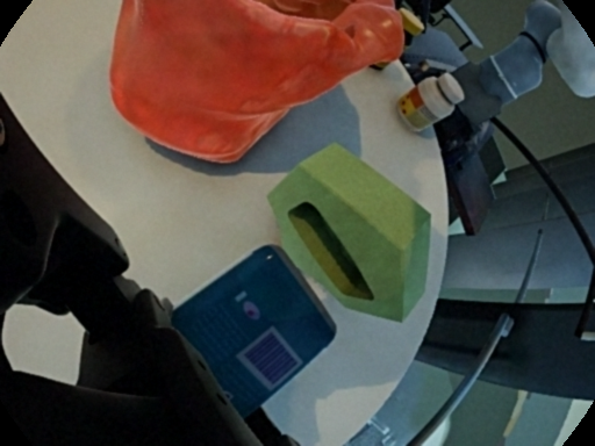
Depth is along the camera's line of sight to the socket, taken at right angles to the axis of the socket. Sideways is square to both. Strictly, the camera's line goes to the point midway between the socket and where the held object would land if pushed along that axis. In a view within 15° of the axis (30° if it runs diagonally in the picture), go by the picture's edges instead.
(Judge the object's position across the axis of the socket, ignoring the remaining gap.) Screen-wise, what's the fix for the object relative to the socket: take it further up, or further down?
Take it further up on the screen.

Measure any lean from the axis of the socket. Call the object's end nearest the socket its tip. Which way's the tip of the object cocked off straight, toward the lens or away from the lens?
Away

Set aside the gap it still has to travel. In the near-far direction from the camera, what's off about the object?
It's too near the camera.
